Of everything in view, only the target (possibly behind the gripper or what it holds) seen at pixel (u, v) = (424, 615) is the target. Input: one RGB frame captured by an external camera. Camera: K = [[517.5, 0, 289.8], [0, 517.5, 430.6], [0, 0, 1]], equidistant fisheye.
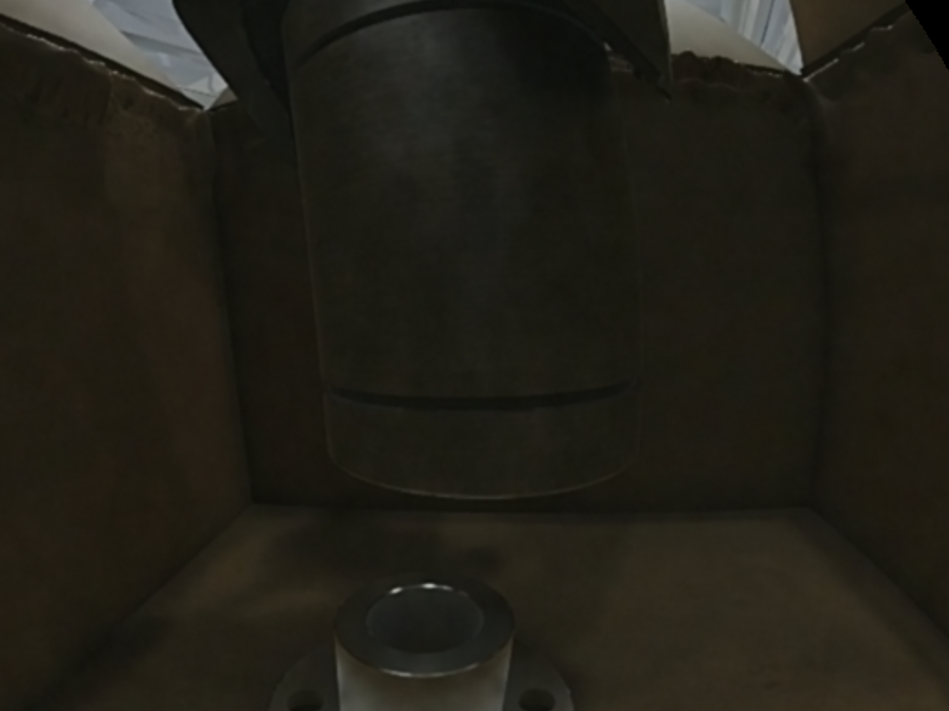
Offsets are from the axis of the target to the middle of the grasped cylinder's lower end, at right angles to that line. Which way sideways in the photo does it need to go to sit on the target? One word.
left

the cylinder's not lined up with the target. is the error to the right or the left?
to the right

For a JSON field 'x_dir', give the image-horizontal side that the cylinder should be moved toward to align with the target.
left

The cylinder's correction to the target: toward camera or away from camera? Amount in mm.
Toward camera, 15.4 mm.

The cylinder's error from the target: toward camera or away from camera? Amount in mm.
Away from camera, 15.4 mm.

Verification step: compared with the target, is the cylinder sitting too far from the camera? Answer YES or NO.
YES
